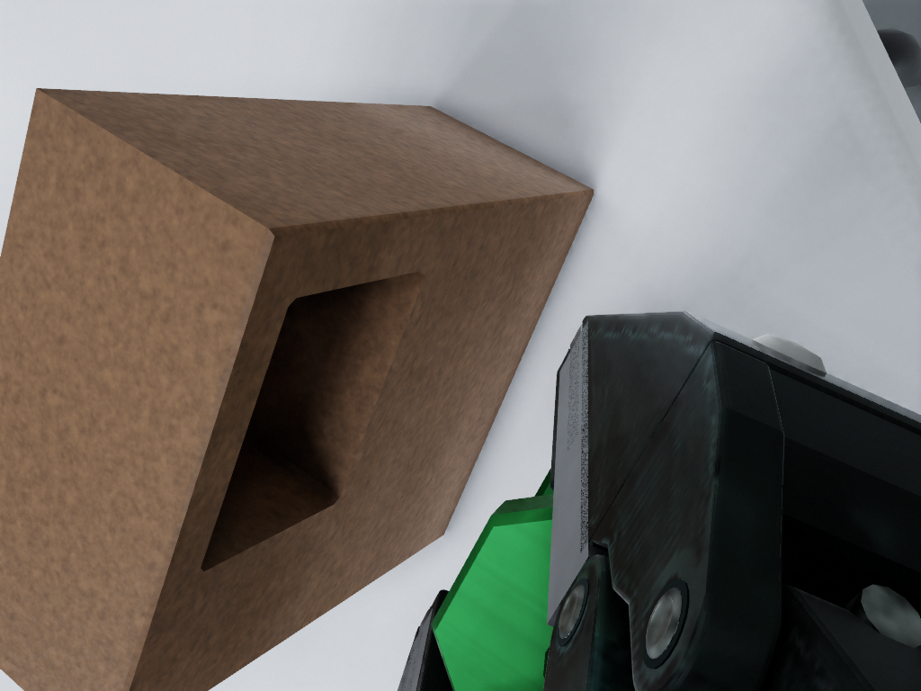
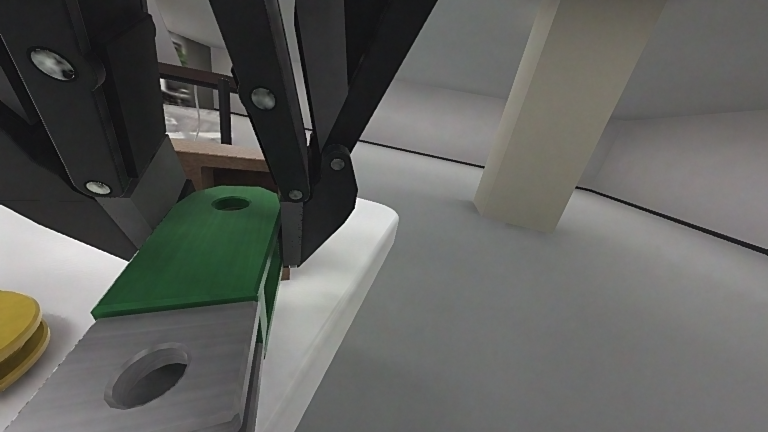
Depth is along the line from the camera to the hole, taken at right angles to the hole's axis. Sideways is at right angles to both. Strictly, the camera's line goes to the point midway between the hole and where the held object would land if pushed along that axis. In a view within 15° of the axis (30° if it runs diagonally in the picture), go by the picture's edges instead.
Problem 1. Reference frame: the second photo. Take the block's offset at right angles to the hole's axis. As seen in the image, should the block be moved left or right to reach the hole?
Left
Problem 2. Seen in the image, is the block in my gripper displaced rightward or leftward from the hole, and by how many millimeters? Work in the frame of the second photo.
Rightward, 2.5 mm
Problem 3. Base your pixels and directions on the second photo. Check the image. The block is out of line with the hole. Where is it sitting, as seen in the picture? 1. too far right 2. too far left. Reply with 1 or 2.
1
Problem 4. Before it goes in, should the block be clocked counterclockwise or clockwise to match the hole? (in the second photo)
clockwise
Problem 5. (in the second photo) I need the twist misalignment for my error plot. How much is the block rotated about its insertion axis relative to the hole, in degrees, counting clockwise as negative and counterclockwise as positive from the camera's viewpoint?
4°
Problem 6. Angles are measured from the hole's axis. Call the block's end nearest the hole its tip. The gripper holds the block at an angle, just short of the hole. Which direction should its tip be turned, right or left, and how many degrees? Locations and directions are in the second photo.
Left, 3 degrees
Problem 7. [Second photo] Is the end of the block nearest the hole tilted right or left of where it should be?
right
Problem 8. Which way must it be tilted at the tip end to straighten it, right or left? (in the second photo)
left
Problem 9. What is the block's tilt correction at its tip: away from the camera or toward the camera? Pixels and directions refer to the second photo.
The tip needs 6° away from the camera.
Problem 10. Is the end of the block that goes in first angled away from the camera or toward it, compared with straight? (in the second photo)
toward
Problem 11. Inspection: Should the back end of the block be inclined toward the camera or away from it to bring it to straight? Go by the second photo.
The back end should be inclined 6° toward the camera.
